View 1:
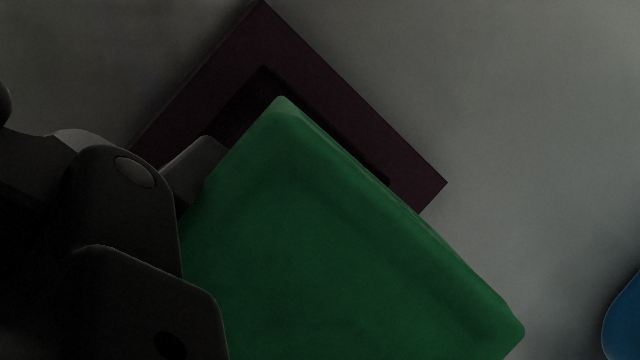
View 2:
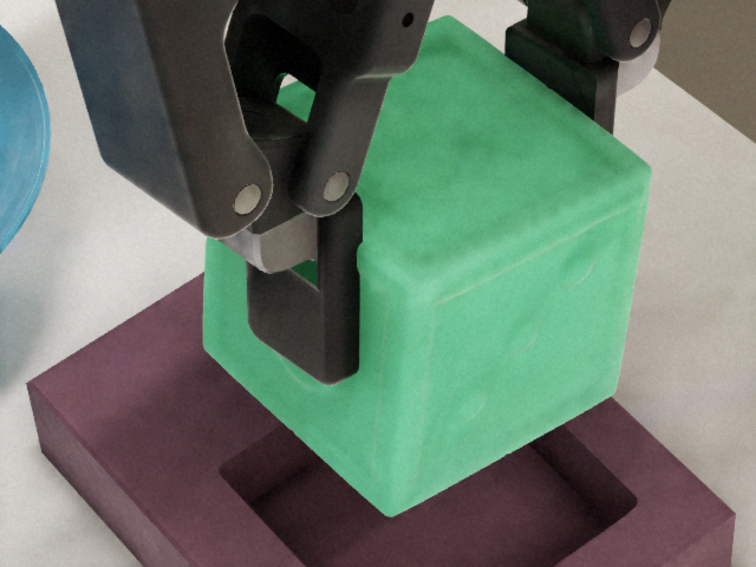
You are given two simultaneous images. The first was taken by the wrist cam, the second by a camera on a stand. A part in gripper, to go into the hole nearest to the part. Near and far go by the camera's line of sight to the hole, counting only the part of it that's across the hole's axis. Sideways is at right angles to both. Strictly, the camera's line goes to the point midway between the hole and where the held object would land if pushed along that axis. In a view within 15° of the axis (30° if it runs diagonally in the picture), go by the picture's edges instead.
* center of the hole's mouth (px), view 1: (270, 194)
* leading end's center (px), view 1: (290, 244)
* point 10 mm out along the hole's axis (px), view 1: (275, 204)
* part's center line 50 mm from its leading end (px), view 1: (290, 348)
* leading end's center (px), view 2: (408, 372)
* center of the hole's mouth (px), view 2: (427, 485)
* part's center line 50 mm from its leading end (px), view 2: (425, 155)
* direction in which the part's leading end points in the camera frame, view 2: [-0.05, 0.75, 0.66]
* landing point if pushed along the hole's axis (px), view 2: (414, 481)
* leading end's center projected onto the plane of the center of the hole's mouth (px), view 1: (268, 202)

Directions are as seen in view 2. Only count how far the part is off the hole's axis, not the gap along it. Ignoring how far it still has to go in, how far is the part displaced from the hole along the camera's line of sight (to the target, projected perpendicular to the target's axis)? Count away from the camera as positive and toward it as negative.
+1.0 mm

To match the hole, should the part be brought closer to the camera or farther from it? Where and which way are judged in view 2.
Closer

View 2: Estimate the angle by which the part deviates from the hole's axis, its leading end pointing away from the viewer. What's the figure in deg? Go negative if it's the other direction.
-10

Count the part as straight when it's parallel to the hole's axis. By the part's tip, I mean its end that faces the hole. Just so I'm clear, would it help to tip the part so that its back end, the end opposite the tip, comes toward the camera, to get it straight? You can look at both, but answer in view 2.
Yes

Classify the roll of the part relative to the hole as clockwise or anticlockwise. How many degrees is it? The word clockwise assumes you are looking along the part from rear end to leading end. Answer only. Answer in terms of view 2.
anticlockwise, 1°

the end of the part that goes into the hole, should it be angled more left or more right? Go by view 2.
right

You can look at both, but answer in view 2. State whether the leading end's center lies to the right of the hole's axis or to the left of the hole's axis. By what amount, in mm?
left, 2.4 mm

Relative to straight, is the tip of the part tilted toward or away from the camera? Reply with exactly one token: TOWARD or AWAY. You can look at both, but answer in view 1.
AWAY

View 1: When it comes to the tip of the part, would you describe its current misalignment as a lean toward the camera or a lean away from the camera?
Away
